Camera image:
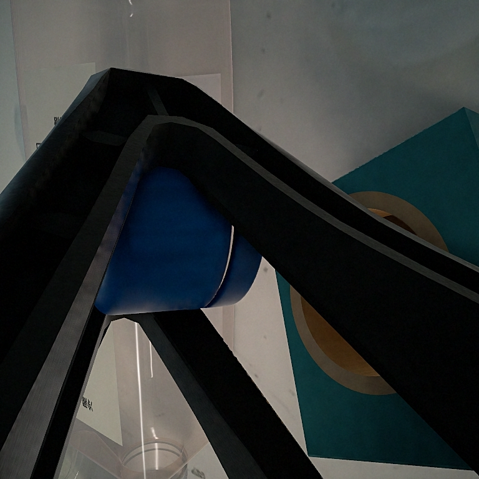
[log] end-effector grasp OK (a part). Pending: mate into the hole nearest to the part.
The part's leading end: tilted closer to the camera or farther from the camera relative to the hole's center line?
closer
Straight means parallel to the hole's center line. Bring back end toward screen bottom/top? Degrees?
Toward screen top, 4°
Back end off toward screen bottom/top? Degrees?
Toward screen bottom, 4°
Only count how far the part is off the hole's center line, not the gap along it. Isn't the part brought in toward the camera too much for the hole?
No
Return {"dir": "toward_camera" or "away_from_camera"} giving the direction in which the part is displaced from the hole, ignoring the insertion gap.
{"dir": "away_from_camera"}
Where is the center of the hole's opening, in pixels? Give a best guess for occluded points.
(358, 290)
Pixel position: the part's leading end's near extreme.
(268, 208)
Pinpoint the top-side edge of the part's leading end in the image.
(220, 122)
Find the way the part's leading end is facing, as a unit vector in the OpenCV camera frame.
[0.89, -0.02, 0.45]
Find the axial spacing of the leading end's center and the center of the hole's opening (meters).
0.0283
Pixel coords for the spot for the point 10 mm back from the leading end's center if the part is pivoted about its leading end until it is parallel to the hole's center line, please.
(167, 207)
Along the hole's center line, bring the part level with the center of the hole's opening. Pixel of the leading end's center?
(336, 226)
